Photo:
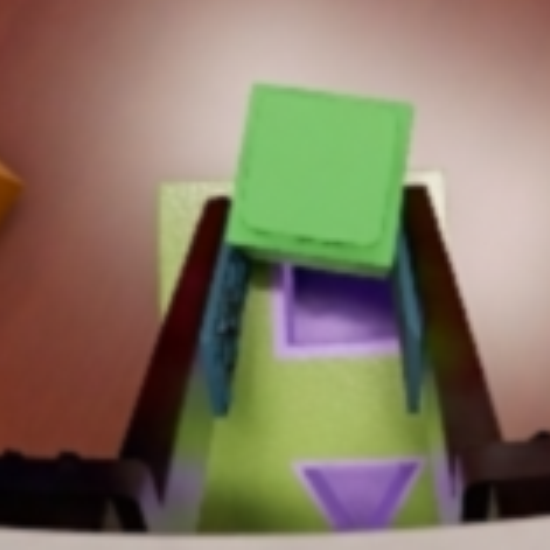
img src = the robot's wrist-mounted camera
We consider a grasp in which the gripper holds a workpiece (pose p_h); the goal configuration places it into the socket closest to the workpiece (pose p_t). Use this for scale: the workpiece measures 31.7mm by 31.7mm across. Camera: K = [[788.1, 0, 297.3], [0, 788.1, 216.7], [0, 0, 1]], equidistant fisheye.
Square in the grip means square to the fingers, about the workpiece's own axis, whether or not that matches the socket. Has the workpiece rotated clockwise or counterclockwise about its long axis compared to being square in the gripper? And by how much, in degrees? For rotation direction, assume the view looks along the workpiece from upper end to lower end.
clockwise, 12.0°

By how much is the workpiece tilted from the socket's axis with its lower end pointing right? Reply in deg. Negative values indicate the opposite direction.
0.0

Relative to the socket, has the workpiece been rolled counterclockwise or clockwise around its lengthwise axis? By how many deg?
clockwise, 11.1°

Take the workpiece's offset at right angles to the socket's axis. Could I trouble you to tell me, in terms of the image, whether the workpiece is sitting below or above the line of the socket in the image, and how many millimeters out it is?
Above, 17.0 mm

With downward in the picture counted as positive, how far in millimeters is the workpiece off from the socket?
-17.0 mm
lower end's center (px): x=328, y=202
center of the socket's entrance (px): x=351, y=275
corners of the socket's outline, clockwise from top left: x=281, y=210, x=416, y=203, x=423, y=340, x=286, y=346
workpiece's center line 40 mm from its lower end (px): x=320, y=170
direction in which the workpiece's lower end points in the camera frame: [0.08, 0.13, 0.99]
